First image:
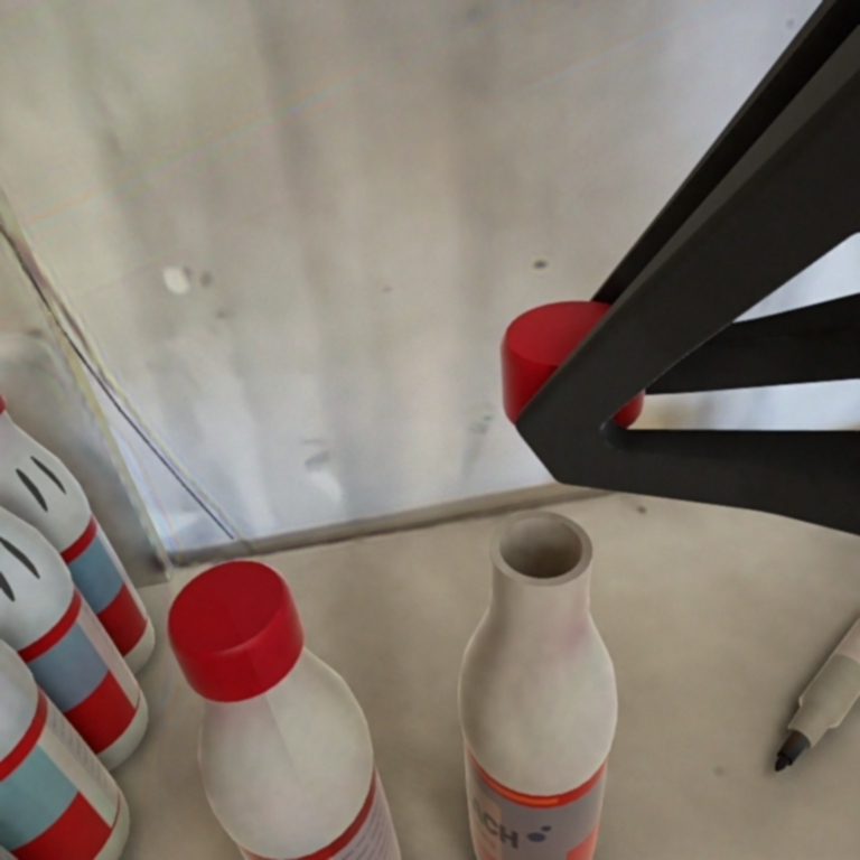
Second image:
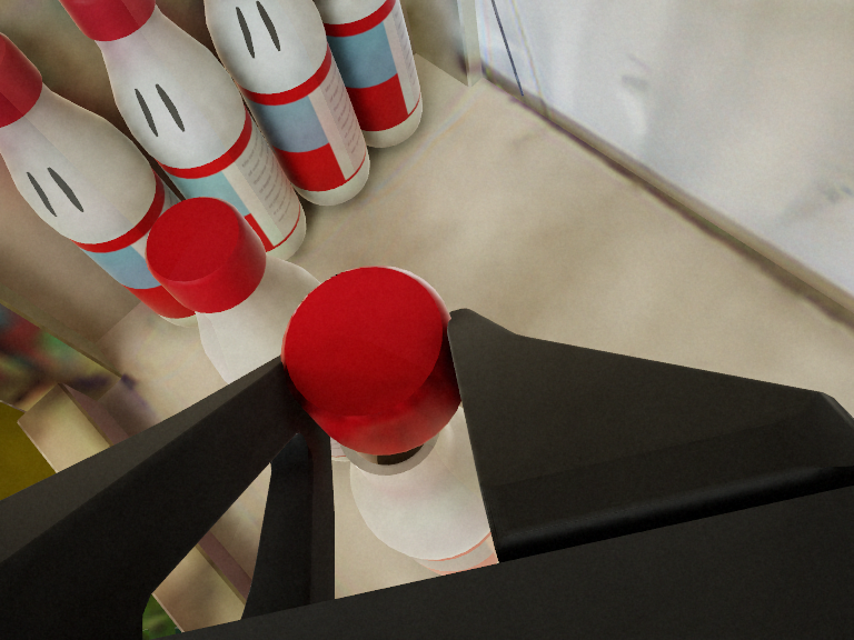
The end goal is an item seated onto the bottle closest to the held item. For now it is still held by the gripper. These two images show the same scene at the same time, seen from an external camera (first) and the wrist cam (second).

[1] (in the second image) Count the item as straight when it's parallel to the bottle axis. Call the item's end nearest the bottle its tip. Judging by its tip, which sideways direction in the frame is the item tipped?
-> Right
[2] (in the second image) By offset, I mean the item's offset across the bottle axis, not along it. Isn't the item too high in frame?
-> No
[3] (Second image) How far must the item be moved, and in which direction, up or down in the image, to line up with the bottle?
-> 2 mm up
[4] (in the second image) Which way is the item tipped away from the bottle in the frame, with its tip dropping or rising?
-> dropping
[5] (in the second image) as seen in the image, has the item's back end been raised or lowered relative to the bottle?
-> it's been raised.
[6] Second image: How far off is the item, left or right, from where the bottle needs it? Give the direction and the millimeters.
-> 6 mm right
